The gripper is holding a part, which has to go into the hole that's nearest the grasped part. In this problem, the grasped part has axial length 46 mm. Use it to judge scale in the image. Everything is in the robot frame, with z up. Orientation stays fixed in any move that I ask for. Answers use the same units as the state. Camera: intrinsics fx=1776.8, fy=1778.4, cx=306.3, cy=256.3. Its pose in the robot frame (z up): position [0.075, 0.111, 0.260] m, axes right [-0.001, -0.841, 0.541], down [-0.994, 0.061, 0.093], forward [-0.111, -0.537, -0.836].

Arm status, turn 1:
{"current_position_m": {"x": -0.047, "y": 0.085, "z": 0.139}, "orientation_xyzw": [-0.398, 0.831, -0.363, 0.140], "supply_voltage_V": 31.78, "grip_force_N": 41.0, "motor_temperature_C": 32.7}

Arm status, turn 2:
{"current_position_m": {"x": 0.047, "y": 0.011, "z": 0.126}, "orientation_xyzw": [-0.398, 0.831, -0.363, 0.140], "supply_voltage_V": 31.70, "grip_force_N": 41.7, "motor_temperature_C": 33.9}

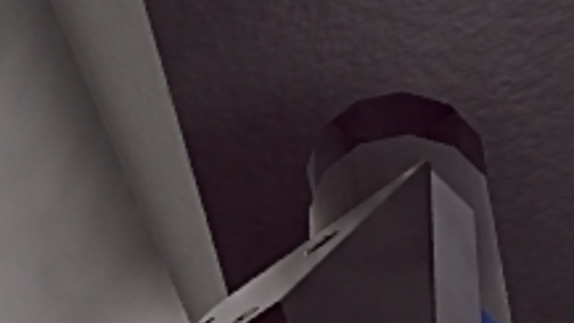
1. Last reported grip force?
41.7 N
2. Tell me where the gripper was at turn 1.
{"x": -0.047, "y": 0.085, "z": 0.139}
